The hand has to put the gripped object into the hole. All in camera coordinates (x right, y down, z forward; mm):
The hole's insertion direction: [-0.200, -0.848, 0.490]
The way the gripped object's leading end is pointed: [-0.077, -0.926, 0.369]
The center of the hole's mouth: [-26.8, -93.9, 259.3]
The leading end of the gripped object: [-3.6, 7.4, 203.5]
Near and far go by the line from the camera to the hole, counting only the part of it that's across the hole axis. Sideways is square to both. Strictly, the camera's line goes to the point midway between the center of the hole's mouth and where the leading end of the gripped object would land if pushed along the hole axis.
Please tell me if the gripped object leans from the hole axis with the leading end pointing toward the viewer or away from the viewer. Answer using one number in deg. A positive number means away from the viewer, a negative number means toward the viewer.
-8

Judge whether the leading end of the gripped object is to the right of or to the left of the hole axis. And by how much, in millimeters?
0.6 mm left

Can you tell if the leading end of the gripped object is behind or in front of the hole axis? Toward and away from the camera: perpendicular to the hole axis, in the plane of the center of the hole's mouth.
behind

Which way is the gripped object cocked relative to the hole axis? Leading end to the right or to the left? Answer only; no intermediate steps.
right
